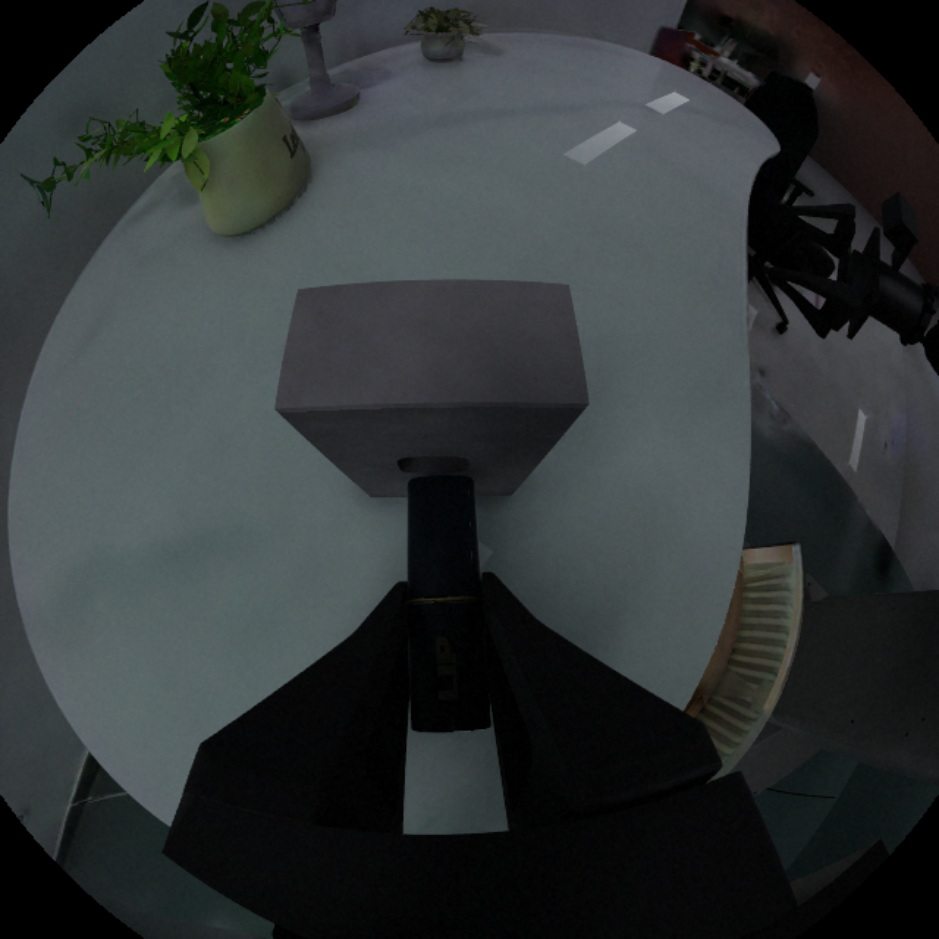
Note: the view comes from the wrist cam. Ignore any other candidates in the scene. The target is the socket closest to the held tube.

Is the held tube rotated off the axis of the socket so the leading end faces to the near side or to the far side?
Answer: Far side
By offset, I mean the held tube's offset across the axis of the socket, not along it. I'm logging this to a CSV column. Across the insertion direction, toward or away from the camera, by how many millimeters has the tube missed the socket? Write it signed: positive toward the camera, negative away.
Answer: -5
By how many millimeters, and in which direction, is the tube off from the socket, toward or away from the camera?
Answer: 5 mm away from the camera
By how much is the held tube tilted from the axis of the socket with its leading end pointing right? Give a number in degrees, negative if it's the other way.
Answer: -1
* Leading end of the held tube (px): [441, 488]
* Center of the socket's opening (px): [433, 465]
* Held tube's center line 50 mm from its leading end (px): [447, 650]
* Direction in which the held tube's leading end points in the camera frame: [-0.06, -0.87, 0.48]
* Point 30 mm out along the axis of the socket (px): [434, 563]
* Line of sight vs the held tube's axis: 64°
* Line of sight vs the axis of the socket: 76°
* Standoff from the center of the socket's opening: 0.6 cm
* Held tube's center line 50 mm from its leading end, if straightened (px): [444, 646]
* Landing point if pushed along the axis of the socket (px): [440, 468]
